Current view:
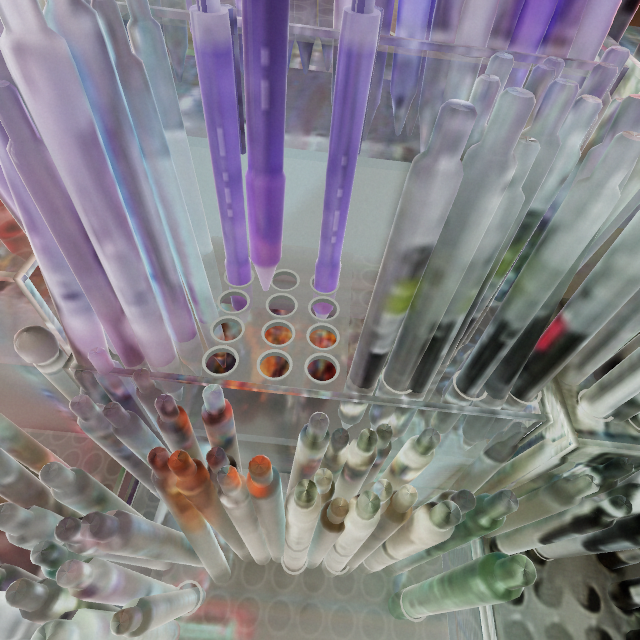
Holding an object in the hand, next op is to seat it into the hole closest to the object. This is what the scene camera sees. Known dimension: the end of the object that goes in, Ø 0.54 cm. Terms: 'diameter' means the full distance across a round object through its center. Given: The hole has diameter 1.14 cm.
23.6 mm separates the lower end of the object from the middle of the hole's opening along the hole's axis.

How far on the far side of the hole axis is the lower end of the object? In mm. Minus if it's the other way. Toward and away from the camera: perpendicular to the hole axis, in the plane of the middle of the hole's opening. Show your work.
Lower end at [265, 291], hole at [278, 332]
Gap along the axis ≈ 23.6 mm
Pushed straight in, it lands at [267, 330]
Its miss has a component of 2.5 px away from the camera
Scale that way ≈ 1.98 px/mm
Offset = 2.5 / 1.98 = 1.3 mm
Answer: +1.3
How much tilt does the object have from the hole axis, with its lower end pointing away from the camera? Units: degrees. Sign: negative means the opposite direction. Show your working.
Lower end at [265, 291]
50 mm back along its center line: [265, 154]
If it were straight, that would be at [261, 161]
The difference has a component of 7.9 px away from the camera
At about 2.02 px/mm, that's 7.9 / 2.02 = 3.9 mm
Its top leans asin(3.9 / 50) = 4° that way, so its lower end points towards the camera
Answer: -4
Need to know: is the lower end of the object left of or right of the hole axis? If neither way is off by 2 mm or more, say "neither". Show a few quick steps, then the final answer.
Lower end at [265, 291], hole at [278, 332]
Gap along the axis ≈ 23.6 mm
Pushed straight in, it lands at [267, 330]
Its miss has a component of 11.2 px left
Scale that way ≈ 2.47 px/mm
Offset = 11.2 / 2.47 = 4.5 mm
Answer: left
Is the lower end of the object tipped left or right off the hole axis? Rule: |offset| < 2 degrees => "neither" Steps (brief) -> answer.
Lower end at [265, 291]
50 mm back along its center line: [265, 154]
If it were straight, that would be at [261, 161]
The difference has a component of 4.5 px right
At about 3.83 px/mm, that's 4.5 / 3.83 = 1.2 mm
Its top leans asin(1.2 / 50) = 1° that way, so its lower end points left
Answer: neither
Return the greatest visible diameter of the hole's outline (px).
28 px
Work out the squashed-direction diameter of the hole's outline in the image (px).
23 px
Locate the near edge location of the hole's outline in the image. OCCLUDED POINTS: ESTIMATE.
[278, 344]
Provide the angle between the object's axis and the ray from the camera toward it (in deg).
47 degrees
